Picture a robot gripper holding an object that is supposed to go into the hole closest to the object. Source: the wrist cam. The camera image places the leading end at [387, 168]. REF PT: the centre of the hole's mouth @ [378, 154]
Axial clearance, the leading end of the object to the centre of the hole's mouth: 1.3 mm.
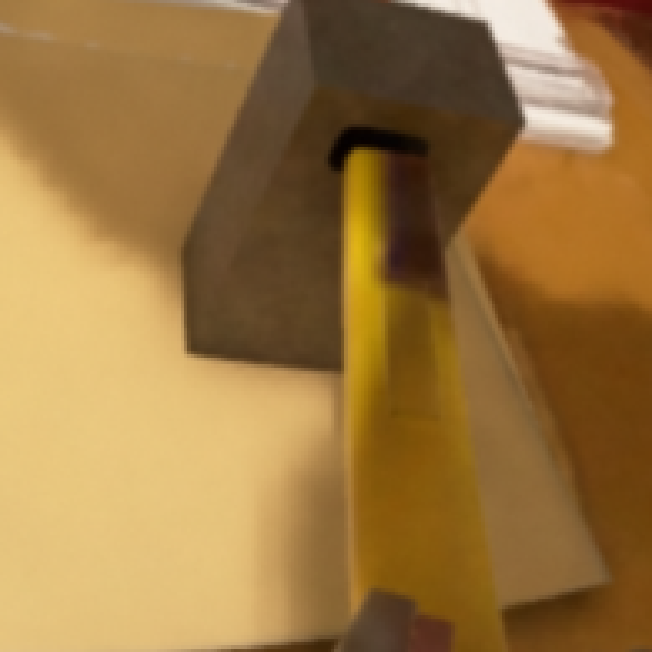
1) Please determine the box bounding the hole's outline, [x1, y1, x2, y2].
[321, 122, 435, 184]

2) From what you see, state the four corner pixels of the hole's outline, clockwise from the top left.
[344, 122], [435, 139], [409, 184], [321, 168]

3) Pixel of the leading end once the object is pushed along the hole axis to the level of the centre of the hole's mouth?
[385, 162]

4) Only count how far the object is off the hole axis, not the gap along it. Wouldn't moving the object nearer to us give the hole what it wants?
Yes

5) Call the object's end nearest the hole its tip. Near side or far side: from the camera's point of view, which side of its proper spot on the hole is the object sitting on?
Far side

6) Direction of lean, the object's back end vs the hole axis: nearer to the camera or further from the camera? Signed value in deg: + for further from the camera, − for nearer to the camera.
-14.3

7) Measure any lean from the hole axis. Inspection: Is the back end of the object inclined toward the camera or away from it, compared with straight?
The back end is inclined 14.3° toward the camera.

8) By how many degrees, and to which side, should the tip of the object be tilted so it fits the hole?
5.1° to the left

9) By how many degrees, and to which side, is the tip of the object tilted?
5.1° to the right

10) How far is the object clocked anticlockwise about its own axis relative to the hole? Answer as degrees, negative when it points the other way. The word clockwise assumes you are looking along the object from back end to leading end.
10.9

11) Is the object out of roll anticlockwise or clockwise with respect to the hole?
anticlockwise
